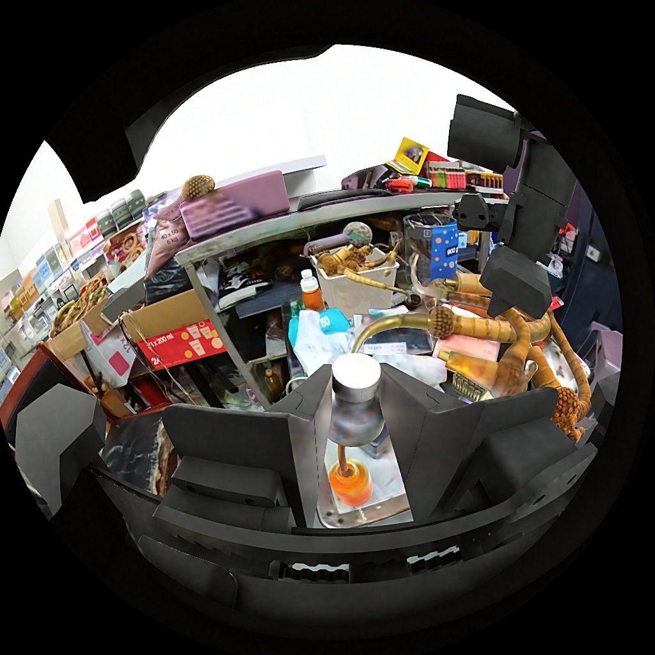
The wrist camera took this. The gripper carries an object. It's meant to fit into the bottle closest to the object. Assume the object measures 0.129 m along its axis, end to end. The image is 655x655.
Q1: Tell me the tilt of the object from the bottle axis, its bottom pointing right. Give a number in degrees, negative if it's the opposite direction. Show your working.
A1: Bottom at (343, 468)
50 mm back along its center line: (346, 445)
If it were straight, that would be at (335, 448)
The difference has a component of 11.5 px right
At about 1.44 px/mm, that's 11.5 / 1.44 = 8.0 mm
Its top leans asin(8.0 / 50) = 9° that way, so its bottom points left
So: -9
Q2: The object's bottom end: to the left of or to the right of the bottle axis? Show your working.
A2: Bottom at (343, 468), bottle at (346, 470)
Gap along the axis ≈ 14.5 mm
Pushed straight in, it lands at (345, 473)
Its miss has a component of 1.8 px left
Scale that way ≈ 1.08 px/mm
Offset = 1.8 / 1.08 = 1.7 mm
So: Left
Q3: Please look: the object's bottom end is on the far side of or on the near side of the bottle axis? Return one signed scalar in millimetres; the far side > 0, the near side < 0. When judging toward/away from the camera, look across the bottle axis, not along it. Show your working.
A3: Bottom at (343, 468), bottle at (346, 470)
Gap along the axis ≈ 14.5 mm
Pushed straight in, it lands at (345, 473)
Its miss has a component of 2.5 px to the near side
Scale that way ≈ 0.97 px/mm
Offset = 2.5 / 0.97 = 2.6 mm
So: -2.6
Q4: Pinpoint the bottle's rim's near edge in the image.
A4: (349, 476)
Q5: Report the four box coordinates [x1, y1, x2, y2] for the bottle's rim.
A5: [338, 463, 354, 477]
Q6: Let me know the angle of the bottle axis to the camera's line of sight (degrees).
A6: 18 degrees
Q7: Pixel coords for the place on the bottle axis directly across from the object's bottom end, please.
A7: (344, 465)
